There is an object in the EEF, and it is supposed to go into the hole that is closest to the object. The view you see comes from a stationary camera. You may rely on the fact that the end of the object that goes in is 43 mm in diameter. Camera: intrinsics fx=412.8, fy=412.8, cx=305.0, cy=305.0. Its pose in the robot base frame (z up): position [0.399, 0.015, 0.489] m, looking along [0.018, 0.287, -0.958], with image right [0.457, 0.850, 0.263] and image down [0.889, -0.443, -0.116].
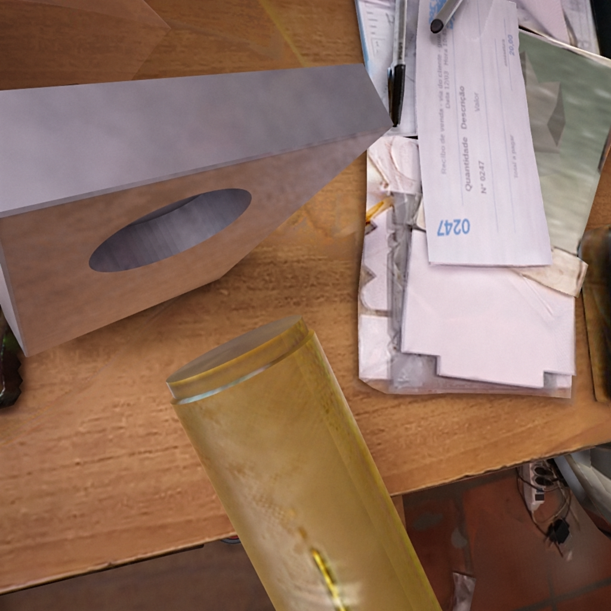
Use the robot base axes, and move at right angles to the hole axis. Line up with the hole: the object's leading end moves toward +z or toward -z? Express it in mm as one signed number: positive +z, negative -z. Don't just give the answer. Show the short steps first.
Move to the right ≈ -0.3 mm, along [0.00, 1.00, 0.10]
Move away from the viewer ≈ 0.8 mm, along [0.00, 0.10, -1.00]
z: -0.3 × 0.1 + 0.8 × -1.0 = -0.8 mm
Final answer: -0.8

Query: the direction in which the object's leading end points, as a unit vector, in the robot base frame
[-0.99, 0.02, 0.10]

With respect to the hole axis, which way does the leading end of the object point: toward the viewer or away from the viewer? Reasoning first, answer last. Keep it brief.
Leading end at [235, 346]
50 mm back along its center line: [310, 501]
If it were straight, that would be at [318, 505]
The difference has a component of 7.5 px away from the viewer
At about 1.57 px/mm, that's 7.5 / 1.57 = 4.8 mm
Its back end leans asin(4.8 / 50) = 6° that way, so its leading end points toward the viewer
Final answer: toward

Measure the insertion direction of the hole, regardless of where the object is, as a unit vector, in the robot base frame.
[-1.00, 0.00, 0.00]

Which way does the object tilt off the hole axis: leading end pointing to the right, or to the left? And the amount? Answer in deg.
2 deg right

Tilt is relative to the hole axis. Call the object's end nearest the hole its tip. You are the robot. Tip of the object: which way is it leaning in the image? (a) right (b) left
a

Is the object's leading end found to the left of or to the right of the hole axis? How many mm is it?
0.3 mm right

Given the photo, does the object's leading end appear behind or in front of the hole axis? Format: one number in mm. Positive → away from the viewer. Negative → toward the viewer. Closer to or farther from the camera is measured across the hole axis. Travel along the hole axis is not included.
-0.8

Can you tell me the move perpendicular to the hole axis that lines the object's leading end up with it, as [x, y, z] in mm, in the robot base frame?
[0.0, -0.2, -0.8]
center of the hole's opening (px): [175, 233]
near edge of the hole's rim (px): [162, 207]
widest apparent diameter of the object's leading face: 150 px
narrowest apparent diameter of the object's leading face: 19 px
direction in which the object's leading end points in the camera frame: [-0.41, -0.90, -0.11]
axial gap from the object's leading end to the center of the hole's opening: 35.2 mm
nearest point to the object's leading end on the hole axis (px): [234, 346]
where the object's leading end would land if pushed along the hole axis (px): [176, 232]
